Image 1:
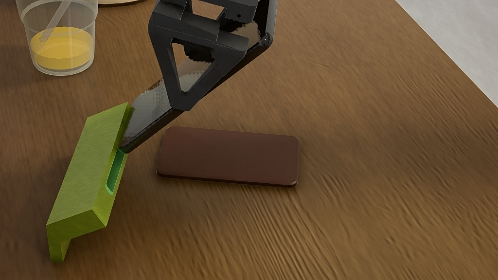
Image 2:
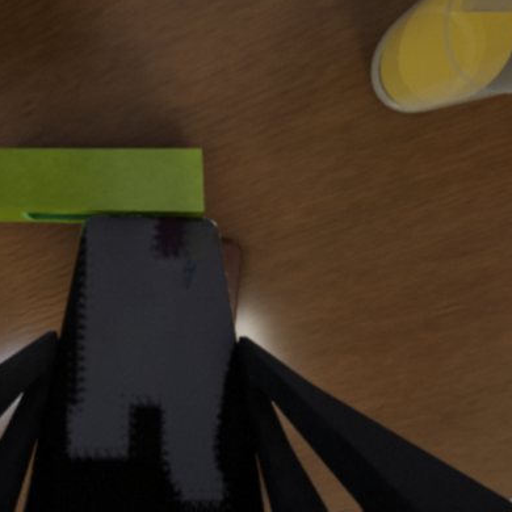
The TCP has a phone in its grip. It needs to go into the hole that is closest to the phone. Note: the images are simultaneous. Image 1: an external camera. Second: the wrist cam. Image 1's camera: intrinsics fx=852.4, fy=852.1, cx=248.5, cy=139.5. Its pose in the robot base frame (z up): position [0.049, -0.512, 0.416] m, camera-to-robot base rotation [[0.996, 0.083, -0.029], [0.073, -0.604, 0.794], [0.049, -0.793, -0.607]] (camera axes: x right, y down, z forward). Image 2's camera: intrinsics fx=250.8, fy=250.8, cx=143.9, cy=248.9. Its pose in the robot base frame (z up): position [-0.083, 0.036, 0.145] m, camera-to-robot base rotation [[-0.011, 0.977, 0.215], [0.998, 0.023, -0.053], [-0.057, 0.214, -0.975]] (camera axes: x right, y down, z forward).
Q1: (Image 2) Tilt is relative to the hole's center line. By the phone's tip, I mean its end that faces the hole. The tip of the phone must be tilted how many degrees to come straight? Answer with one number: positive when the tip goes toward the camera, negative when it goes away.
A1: +16°
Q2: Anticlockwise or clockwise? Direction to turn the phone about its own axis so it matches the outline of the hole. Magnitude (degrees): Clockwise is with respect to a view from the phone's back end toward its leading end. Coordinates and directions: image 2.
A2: 2 degrees anticlockwise
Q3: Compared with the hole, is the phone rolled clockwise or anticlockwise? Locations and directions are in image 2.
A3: Clockwise
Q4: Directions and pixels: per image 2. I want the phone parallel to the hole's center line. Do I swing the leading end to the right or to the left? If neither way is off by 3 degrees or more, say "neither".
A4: neither
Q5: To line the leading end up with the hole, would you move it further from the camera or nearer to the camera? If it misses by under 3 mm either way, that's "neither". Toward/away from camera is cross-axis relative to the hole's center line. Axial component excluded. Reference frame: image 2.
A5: Further
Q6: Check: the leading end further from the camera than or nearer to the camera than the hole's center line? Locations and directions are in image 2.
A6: Nearer
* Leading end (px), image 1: (127, 128)
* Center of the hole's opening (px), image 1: (119, 157)
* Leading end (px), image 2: (150, 219)
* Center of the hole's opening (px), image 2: (91, 217)
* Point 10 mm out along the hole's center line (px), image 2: (89, 233)
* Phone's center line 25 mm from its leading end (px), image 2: (149, 257)
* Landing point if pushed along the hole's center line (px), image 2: (150, 216)
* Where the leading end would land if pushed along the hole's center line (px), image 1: (125, 129)
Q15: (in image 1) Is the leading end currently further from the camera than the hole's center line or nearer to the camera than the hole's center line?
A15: Further
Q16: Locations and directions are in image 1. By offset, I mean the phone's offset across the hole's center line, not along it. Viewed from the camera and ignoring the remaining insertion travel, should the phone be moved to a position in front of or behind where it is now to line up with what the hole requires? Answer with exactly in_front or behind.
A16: in_front
